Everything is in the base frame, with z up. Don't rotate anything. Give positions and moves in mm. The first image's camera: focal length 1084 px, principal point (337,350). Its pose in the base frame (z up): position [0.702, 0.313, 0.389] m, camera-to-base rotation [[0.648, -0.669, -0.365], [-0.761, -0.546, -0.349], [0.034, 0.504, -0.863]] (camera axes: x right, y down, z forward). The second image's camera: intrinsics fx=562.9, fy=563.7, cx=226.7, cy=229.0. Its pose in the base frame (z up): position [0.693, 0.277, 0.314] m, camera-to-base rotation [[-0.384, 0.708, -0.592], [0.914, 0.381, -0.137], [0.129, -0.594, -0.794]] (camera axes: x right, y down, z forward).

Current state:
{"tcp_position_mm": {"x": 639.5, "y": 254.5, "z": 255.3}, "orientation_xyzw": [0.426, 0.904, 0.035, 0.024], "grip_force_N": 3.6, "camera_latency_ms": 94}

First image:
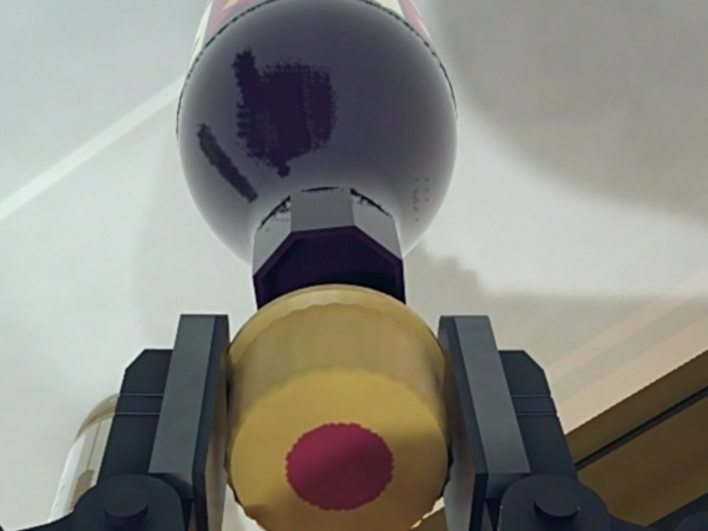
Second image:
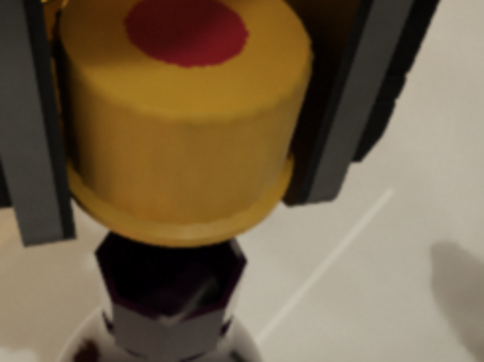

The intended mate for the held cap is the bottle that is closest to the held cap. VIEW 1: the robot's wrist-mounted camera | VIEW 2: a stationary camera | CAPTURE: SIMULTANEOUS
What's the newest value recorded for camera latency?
94 ms

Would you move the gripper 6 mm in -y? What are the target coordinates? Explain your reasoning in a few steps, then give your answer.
Now at {"x": 639.5, "y": 254.5, "z": 255.3}
Move by {"x": 0.0, "y": -6.0, "z": 0.0}
x: 639.5 + 0.0 = 639.5
y: 254.5 - 6.0 = 248.5
z: 255.3 + 0.0 = 255.3
=> {"x": 639.5, "y": 248.5, "z": 255.3}
